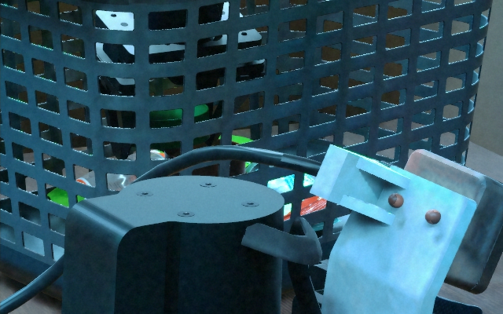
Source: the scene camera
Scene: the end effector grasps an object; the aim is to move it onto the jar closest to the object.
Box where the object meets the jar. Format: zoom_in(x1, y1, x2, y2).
zoom_in(0, 0, 290, 290)
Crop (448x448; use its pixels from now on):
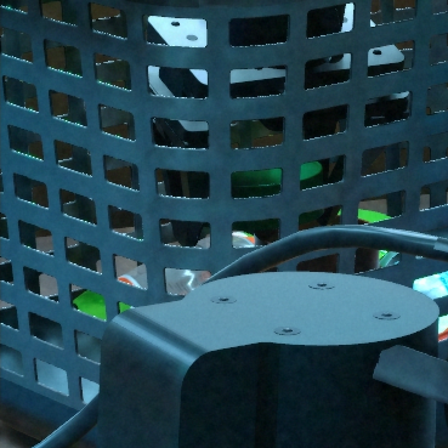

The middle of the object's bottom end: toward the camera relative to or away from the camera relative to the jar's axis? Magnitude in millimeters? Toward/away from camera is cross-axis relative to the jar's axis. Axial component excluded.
14.4 mm toward

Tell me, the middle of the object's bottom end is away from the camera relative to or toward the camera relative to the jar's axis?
Toward

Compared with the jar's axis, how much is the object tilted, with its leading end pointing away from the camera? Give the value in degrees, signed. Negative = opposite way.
-1

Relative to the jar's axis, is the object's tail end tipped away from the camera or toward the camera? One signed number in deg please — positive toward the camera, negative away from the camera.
-1

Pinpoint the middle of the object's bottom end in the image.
(253, 212)

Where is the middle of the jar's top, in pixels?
(316, 231)

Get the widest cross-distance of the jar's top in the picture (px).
125

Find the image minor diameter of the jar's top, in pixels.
36

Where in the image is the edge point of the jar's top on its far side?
(315, 213)

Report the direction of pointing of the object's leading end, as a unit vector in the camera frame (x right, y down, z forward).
[0.02, 0.96, 0.27]

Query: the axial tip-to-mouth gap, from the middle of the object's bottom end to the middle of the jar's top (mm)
13.6

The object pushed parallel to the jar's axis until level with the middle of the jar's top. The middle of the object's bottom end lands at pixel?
(253, 240)
